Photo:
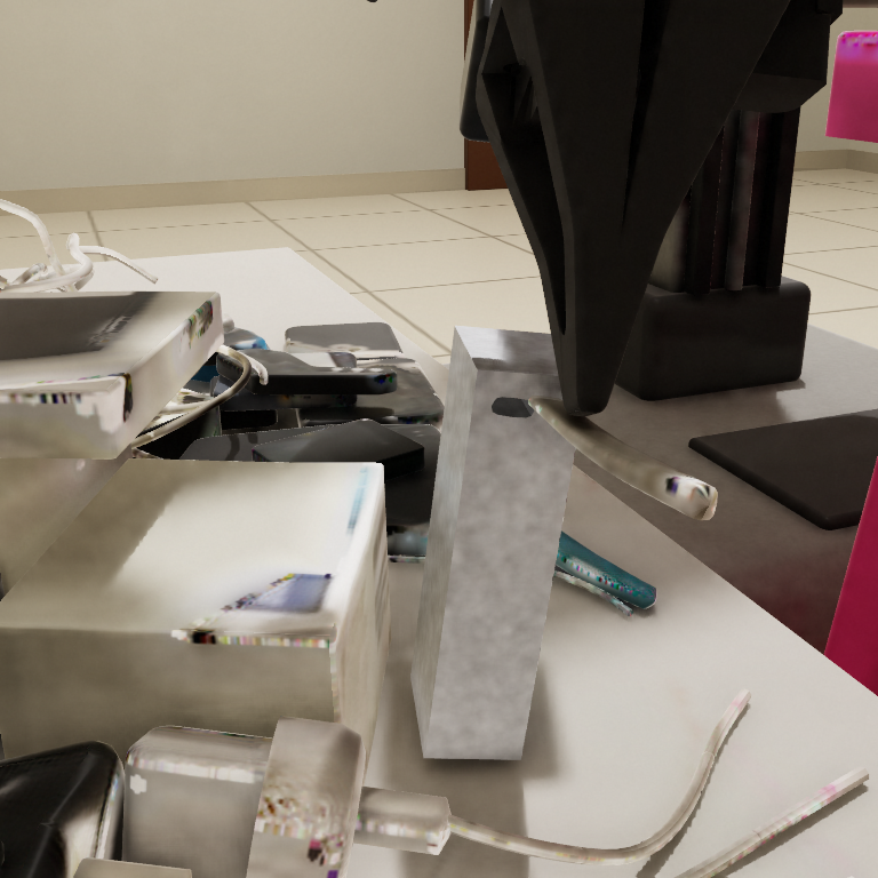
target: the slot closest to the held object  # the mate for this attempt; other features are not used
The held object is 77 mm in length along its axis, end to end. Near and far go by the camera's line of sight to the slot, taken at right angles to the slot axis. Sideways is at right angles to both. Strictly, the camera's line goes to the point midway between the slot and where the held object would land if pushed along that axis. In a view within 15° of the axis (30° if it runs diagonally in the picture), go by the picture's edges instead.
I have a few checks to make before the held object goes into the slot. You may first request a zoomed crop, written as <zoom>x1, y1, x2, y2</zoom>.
<zoom>440, 330, 620, 510</zoom>
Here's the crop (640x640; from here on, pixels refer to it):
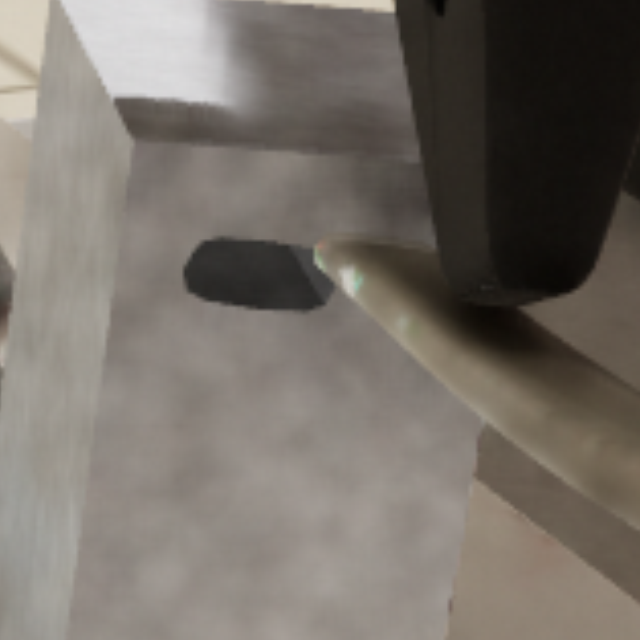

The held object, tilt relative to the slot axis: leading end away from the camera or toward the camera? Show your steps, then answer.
Leading end at [373, 255]
30 mm back along its center line: [543, 367]
If it were straight, that would be at [499, 448]
The difference has a component of 43.7 px toward the camera
At about 17.61 px/mm, that's 43.7 / 17.61 = 2.5 mm
Its tail end leans asin(2.5 / 30) = 5° that way, so its leading end points away from the camera
So: away

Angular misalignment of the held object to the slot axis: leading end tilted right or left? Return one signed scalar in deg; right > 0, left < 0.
-8
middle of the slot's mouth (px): [259, 275]
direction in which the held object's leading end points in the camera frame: [-0.19, -0.22, 0.96]
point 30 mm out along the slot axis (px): [367, 468]
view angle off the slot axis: 22°
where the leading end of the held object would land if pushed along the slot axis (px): [365, 243]
